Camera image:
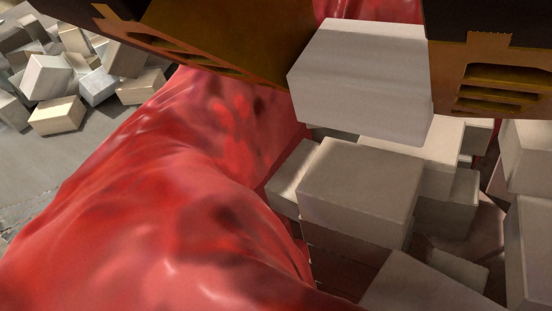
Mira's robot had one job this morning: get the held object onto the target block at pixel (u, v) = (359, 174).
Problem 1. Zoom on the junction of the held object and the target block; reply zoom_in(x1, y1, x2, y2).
zoom_in(230, 0, 520, 290)
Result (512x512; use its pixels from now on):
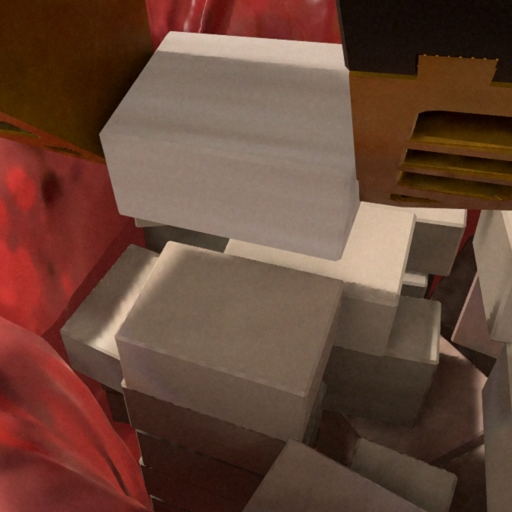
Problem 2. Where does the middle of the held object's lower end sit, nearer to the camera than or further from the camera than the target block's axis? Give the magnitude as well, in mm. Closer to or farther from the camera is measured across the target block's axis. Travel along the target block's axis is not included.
Further, 6.8 mm
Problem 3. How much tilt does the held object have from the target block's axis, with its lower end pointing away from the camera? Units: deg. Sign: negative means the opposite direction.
4
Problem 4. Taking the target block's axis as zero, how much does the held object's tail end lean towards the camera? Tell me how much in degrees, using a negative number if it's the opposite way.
4
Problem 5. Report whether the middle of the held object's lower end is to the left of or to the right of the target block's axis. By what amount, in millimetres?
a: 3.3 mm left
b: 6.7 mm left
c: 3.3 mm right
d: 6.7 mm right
c
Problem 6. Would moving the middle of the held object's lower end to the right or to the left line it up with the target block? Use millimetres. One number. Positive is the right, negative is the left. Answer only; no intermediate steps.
-3.3
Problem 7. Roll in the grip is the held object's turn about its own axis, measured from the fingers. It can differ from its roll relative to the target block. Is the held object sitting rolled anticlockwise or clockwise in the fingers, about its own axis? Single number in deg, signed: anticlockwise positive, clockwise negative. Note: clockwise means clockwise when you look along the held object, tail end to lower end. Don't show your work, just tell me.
-1
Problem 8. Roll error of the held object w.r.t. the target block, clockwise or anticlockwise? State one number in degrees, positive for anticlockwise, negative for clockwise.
-1
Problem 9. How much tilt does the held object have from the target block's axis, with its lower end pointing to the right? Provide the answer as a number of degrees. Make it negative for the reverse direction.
2
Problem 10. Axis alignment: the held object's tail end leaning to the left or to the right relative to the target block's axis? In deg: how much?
Left, 2°
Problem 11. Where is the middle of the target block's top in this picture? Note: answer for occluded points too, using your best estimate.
[229, 307]
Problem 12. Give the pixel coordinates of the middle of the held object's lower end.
[248, 179]
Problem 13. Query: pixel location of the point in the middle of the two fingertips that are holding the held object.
[249, 141]
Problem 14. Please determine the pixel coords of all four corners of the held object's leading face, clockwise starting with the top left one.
[179, 113], [383, 141], [339, 265], [117, 216]
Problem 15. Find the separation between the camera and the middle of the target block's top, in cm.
12.5 cm
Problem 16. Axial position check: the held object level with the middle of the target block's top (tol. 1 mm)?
No
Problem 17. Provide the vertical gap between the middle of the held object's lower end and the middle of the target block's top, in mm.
24.7 mm
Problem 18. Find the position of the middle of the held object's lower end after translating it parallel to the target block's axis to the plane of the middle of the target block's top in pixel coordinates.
[247, 280]
